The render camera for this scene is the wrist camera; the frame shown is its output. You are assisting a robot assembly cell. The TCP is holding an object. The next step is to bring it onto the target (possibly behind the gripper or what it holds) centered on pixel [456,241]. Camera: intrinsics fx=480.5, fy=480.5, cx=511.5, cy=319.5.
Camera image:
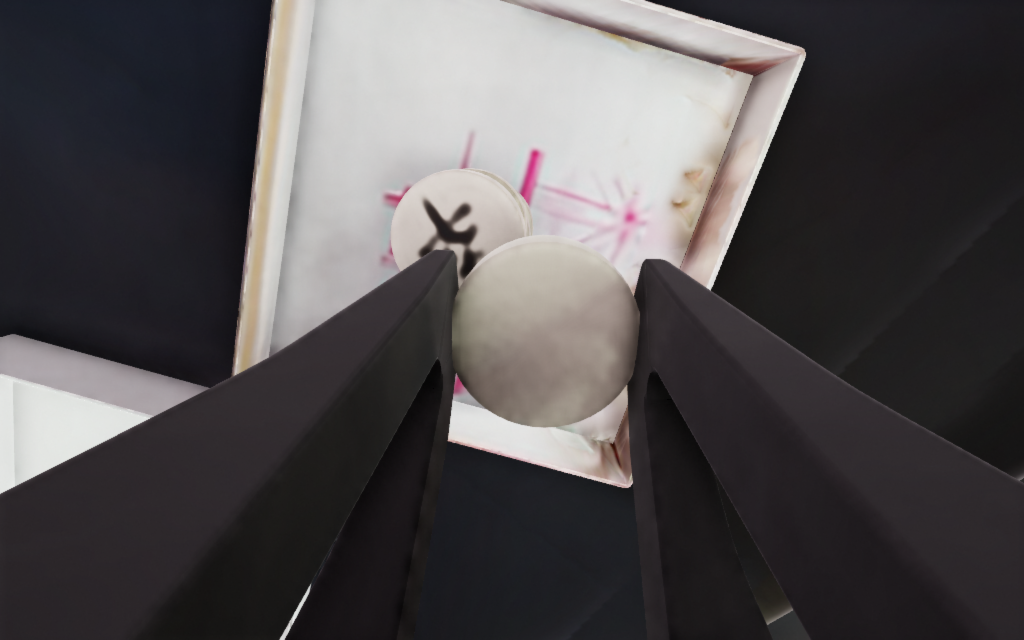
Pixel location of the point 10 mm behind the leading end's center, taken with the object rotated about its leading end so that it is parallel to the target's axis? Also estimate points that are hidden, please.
(544, 341)
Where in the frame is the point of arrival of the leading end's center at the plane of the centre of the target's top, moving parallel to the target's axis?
(541, 289)
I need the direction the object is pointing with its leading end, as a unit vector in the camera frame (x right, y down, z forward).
[0.06, -0.27, 0.96]
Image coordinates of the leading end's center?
(543, 320)
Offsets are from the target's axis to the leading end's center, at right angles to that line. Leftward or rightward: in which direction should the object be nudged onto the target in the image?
Leftward
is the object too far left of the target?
no
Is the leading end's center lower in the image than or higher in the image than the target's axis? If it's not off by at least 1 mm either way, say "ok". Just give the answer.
Lower
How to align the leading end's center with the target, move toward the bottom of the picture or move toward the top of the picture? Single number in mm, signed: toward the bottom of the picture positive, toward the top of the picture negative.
-9.3
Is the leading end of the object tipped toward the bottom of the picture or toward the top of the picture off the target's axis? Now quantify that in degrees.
Down, 1°
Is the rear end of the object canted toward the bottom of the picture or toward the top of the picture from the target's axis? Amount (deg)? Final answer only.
Up, 1°
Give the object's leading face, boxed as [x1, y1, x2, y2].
[458, 234, 629, 398]
